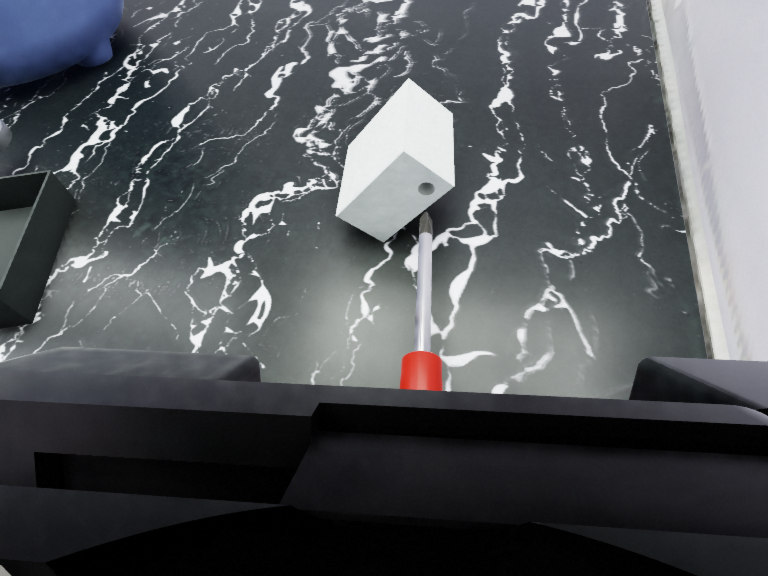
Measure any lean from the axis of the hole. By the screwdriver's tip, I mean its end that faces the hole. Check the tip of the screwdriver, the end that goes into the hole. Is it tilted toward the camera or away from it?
Away from it
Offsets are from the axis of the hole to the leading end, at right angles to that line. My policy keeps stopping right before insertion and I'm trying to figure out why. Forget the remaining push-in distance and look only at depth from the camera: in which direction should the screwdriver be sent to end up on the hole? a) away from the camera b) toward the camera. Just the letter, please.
a
